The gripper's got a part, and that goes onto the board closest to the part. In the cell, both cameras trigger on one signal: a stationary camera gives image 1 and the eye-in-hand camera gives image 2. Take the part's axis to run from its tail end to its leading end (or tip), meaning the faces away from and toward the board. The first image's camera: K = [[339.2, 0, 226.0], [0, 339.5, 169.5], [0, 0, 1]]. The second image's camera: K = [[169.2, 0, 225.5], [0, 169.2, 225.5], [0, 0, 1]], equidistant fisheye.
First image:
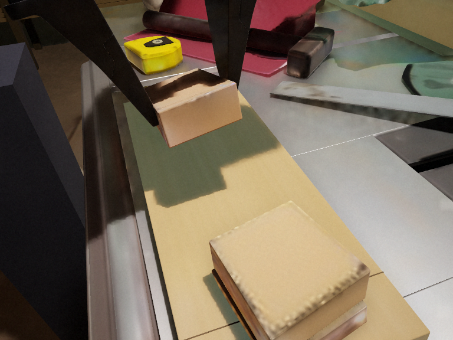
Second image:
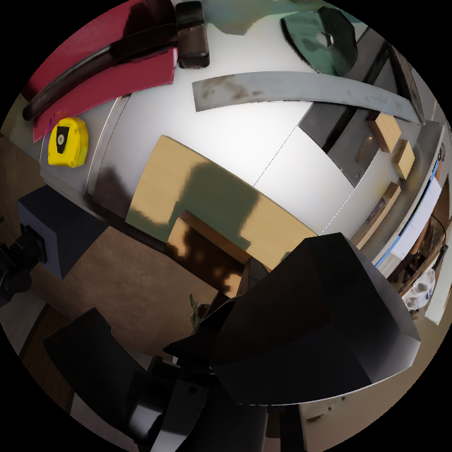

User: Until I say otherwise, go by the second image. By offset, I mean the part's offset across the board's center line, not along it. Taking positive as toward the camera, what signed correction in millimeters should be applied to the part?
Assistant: -8 mm
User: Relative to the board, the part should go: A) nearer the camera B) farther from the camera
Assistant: B
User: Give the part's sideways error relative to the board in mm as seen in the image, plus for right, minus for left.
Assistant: -25 mm
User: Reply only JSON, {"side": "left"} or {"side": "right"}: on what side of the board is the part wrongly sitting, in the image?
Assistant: {"side": "left"}
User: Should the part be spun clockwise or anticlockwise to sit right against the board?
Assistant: clockwise
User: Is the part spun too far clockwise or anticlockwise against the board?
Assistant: anticlockwise
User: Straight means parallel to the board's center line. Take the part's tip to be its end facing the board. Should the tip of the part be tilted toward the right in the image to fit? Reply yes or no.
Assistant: no
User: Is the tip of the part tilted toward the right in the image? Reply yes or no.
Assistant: yes
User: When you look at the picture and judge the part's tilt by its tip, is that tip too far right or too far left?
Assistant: The tip is too far right.
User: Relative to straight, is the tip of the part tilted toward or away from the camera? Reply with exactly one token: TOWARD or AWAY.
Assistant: AWAY
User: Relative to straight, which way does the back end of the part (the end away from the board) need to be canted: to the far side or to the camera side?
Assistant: Far side
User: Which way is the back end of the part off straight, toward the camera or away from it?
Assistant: Toward the camera, by 6°.
